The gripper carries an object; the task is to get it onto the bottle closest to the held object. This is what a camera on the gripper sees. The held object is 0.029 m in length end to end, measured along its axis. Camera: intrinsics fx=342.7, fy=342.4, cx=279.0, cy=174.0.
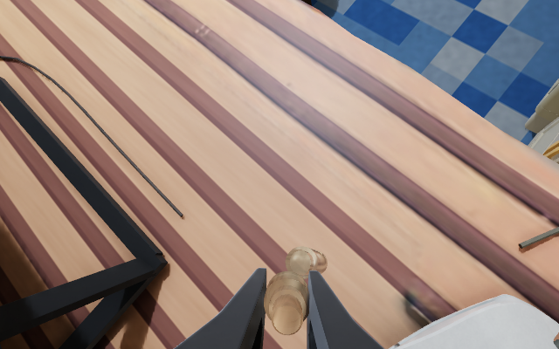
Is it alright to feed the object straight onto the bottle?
No. Tilt the object's tail end 11° to the left and 8° toward the top of the picture, pivoting on its leading end. Shift the object 9.7 mm toward the top of the picture. Then guide it straight on.

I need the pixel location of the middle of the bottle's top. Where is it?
[297, 262]

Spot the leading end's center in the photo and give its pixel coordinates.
[287, 292]

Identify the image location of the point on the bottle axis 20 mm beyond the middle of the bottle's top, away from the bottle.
[288, 262]

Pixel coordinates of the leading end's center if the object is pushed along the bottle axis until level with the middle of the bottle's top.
[298, 287]
